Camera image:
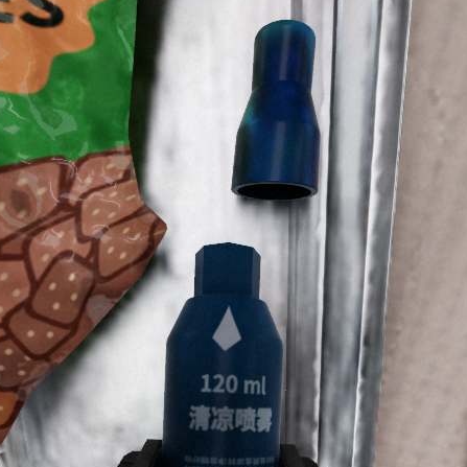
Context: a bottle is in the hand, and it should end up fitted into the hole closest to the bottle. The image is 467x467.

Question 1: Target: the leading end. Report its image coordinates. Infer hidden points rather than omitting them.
x=228, y=255

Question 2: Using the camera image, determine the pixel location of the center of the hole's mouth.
x=273, y=192

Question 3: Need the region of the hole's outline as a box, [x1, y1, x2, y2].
[237, 183, 311, 199]

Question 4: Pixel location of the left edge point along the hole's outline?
x=237, y=191

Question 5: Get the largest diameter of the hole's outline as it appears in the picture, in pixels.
74 px

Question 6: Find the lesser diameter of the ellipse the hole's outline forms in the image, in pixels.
16 px

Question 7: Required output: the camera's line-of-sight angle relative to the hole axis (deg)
79°

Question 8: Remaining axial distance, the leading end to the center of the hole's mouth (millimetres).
20.4 mm

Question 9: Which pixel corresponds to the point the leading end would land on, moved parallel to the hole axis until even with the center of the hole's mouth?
x=230, y=192

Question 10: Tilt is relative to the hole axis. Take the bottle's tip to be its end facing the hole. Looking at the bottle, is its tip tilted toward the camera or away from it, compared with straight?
away

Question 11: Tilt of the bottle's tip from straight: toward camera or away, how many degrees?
Away, 16°

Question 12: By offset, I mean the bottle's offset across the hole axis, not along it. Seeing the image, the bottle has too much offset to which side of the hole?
The left

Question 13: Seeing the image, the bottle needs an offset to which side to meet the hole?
The right

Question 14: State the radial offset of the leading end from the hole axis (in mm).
14.9 mm
